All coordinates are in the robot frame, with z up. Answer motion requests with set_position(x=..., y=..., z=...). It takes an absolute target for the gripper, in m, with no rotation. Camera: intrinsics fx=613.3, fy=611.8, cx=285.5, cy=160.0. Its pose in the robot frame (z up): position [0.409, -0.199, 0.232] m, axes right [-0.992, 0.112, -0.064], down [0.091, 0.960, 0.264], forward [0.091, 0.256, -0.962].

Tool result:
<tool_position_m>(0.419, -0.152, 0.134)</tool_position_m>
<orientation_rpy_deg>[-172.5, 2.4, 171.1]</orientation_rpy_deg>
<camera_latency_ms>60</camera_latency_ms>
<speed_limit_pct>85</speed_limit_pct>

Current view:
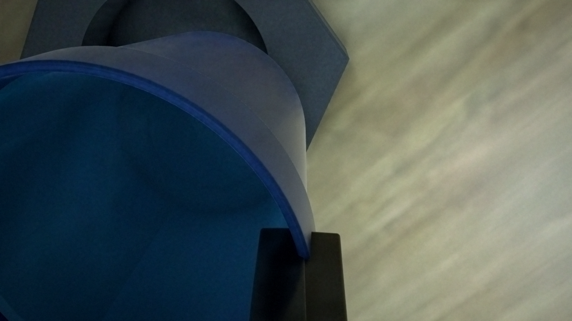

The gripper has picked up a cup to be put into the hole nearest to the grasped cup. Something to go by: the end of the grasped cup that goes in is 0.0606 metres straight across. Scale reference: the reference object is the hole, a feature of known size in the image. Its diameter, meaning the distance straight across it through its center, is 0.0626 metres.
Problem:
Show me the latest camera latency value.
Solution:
60 ms

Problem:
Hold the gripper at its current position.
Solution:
set_position(x=0.419, y=-0.152, z=0.134)
